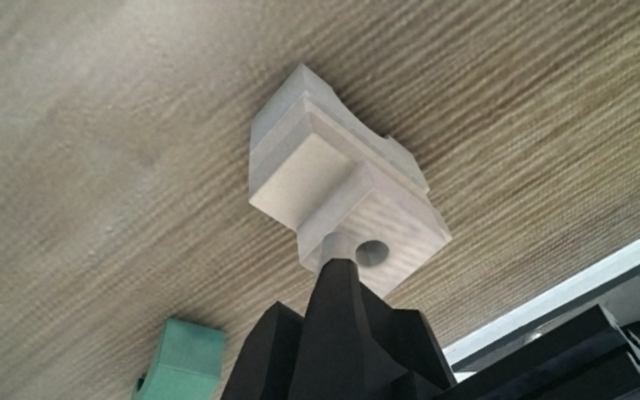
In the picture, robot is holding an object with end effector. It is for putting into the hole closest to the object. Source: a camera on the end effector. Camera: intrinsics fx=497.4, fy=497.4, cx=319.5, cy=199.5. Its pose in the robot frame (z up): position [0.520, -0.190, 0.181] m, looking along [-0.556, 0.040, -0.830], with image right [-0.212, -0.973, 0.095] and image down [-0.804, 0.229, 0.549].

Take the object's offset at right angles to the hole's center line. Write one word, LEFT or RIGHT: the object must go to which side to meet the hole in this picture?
RIGHT

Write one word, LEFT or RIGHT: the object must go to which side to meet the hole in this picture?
RIGHT

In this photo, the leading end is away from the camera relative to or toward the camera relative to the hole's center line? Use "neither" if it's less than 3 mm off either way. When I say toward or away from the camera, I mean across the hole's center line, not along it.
Toward

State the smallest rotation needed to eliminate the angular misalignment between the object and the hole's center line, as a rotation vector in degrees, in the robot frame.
[10, -5, 0]

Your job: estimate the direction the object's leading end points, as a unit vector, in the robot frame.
[-0.09, -0.17, -0.98]

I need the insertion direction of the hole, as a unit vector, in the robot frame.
[0.00, 0.00, -1.00]

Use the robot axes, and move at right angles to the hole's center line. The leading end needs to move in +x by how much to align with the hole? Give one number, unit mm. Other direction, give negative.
-7.7

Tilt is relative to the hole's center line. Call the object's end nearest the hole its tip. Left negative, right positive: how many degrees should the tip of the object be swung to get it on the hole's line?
-10°

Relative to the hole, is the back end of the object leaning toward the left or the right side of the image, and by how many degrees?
Toward the left side, 10 degrees
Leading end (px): [338, 245]
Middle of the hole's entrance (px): [371, 255]
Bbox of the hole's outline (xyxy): [354, 241, 389, 268]
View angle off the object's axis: 36°
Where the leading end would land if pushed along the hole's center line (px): [337, 240]
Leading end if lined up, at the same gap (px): [373, 260]
